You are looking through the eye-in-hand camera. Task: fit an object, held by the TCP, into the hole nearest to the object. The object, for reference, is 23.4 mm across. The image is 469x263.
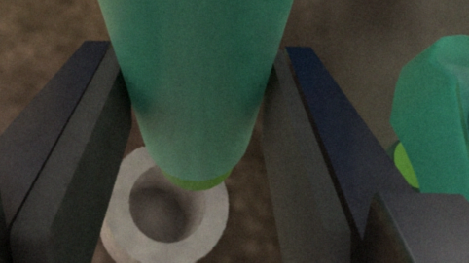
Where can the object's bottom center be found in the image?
x=196, y=152
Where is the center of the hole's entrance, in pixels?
x=168, y=202
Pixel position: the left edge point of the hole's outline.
x=128, y=200
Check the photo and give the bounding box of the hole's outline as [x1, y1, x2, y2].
[128, 163, 206, 243]
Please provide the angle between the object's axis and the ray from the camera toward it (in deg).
17 deg
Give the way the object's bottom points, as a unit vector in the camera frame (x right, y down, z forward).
[0.00, 0.41, 0.91]
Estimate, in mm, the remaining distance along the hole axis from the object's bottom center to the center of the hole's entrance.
Unclear from nearly end-on: probably 30 to 47 mm. A look from the side would settle it.
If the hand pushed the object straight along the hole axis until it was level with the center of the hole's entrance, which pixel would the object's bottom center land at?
x=173, y=181
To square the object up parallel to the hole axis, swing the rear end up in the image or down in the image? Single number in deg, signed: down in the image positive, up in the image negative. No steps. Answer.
+1
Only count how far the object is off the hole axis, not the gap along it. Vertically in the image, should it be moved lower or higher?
Lower
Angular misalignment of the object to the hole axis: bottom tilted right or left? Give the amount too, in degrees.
Right, 12 deg
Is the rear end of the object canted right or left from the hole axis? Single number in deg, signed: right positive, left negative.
-12
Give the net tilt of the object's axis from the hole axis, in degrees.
12 deg
